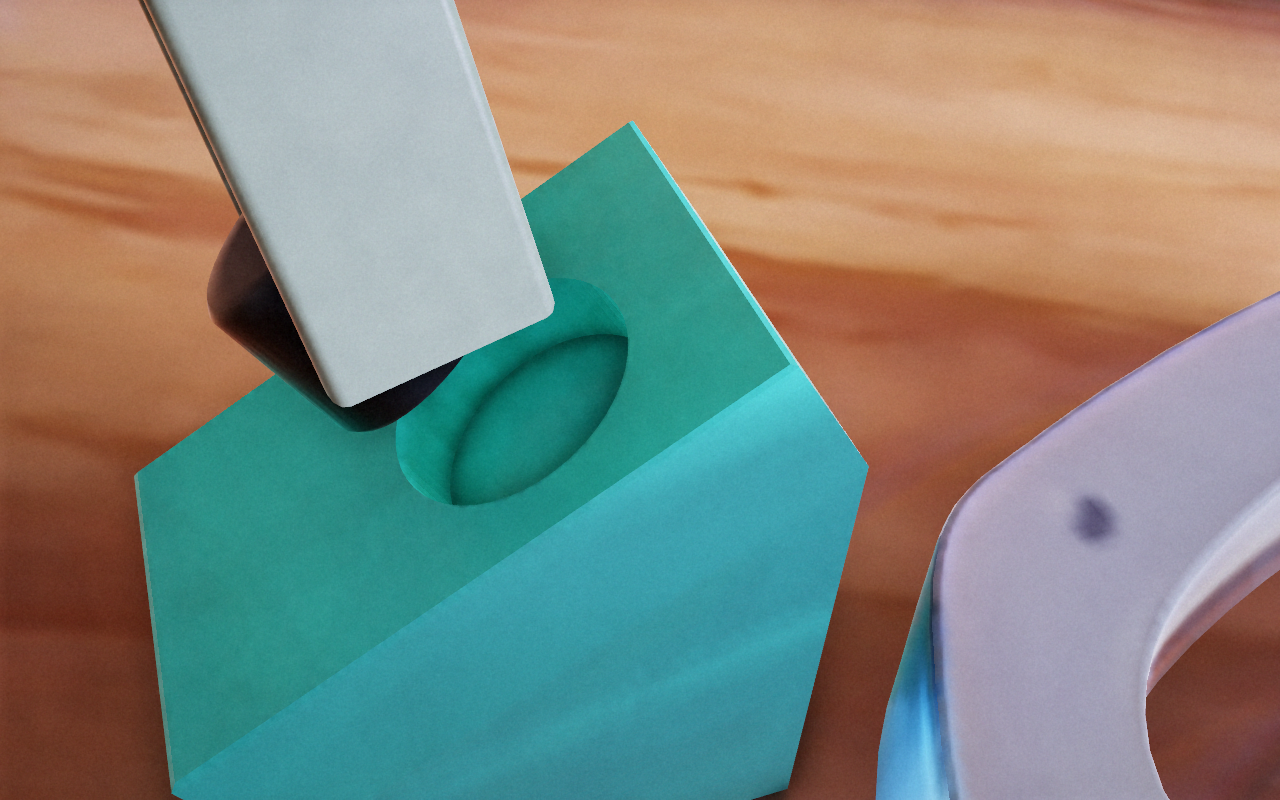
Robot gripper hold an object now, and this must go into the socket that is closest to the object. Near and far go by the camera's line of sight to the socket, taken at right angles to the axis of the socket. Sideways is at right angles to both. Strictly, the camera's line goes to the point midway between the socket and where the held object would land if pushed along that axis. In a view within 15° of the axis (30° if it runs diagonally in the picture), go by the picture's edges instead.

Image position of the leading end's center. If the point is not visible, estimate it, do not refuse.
(420, 321)
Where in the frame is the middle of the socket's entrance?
(508, 387)
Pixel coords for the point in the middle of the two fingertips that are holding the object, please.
(383, 261)
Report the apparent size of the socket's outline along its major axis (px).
273
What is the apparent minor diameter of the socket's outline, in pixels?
175
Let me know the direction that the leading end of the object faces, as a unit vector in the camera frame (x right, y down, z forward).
[0.67, 0.52, 0.53]
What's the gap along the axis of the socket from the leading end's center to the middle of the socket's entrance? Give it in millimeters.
16 mm
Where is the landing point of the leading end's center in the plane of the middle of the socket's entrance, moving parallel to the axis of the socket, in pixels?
(497, 400)
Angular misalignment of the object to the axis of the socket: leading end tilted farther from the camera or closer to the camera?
Closer
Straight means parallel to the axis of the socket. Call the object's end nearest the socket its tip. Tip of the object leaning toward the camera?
Yes
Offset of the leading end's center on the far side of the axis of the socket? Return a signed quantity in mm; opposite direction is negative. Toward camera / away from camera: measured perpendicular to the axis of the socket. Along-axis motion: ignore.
0
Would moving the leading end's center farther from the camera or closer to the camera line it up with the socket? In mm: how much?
0 mm
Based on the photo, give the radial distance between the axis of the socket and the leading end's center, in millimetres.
2
